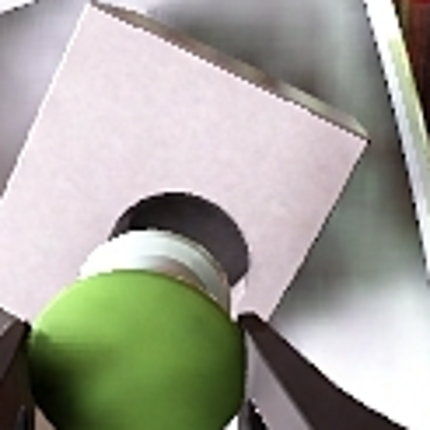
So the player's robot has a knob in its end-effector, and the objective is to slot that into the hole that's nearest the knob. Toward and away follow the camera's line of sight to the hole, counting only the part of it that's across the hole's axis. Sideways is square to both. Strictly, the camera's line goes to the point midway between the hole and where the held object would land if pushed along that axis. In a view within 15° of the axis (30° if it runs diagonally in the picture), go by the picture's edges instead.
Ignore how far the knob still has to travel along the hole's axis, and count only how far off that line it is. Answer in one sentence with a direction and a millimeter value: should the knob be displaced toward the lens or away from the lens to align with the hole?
It should be displaced 2 mm toward the lens.
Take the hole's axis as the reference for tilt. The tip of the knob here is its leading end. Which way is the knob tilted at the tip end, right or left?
Left
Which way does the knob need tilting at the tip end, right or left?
Right
